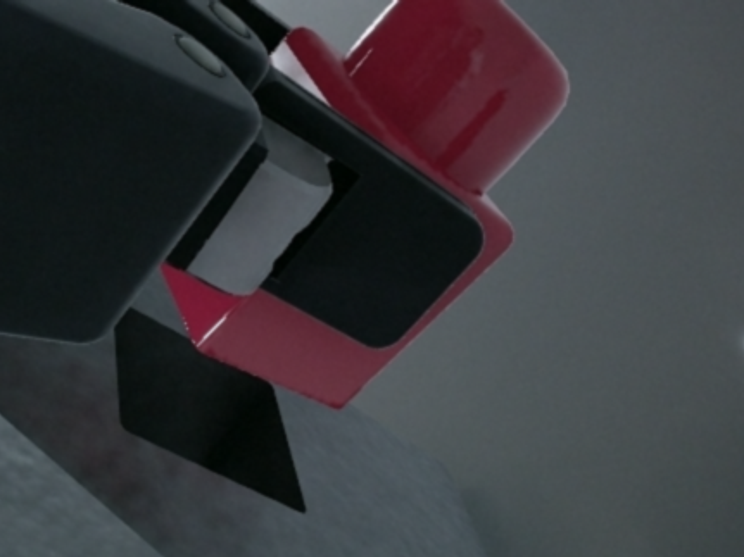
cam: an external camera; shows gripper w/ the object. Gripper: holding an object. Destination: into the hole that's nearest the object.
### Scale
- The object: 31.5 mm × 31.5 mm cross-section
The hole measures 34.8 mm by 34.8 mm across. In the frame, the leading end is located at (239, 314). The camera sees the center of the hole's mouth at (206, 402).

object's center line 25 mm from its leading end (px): (349, 195)
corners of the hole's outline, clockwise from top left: (112, 296), (272, 383), (308, 516), (120, 428)
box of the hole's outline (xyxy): [112, 296, 308, 516]
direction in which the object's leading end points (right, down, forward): [-0.64, 0.65, 0.41]
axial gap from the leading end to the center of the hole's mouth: 15 mm
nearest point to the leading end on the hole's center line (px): (264, 336)
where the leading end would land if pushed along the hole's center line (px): (182, 381)

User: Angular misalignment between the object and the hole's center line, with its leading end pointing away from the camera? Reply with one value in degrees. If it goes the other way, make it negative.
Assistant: -1

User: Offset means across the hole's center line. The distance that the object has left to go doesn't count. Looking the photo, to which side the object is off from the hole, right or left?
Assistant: Left

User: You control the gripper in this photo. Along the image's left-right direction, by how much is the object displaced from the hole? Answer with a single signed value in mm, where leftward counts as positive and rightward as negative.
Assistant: +5 mm

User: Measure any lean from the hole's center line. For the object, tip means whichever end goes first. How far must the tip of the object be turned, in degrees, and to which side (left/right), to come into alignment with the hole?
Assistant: 3 degrees, right

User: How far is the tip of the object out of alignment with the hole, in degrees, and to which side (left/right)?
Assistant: 3 degrees, left

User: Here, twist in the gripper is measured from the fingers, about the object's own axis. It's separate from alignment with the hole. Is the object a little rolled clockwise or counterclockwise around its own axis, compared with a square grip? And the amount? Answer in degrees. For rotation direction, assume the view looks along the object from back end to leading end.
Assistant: 11° counterclockwise

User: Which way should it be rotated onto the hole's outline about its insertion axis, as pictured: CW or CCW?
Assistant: CW

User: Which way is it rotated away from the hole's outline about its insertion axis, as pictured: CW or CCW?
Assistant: CCW
